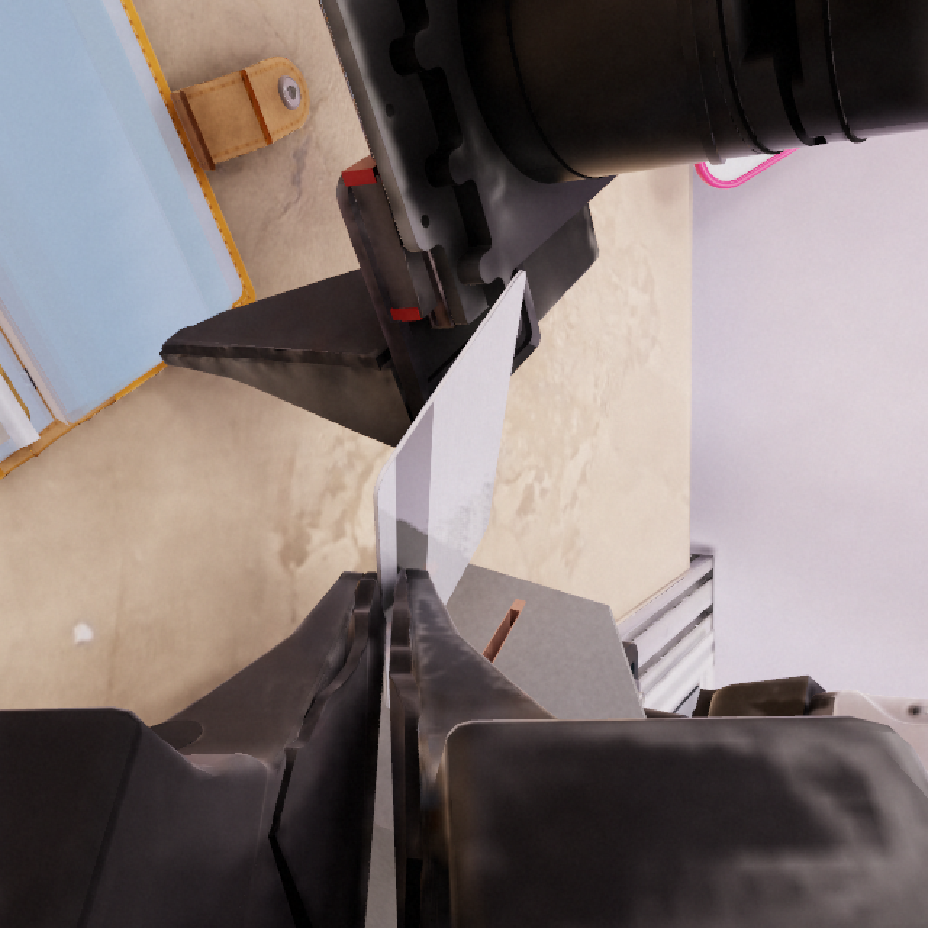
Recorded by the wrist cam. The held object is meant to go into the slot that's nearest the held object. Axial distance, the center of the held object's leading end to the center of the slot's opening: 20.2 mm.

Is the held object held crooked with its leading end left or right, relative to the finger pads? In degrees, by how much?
1 degree left

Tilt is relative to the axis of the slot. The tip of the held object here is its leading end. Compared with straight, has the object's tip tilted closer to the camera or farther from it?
Farther from the camera.

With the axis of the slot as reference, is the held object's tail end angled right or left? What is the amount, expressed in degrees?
4 degrees right

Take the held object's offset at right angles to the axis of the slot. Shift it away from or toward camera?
Toward

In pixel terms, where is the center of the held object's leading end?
(440, 612)

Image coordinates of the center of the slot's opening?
(470, 686)

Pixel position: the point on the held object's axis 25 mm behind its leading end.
(444, 558)

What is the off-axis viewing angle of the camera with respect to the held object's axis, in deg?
27

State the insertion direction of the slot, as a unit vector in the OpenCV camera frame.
[0.02, 0.80, 0.60]

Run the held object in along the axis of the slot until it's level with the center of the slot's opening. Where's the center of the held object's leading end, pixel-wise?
(443, 667)

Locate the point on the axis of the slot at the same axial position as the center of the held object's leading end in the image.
(469, 631)
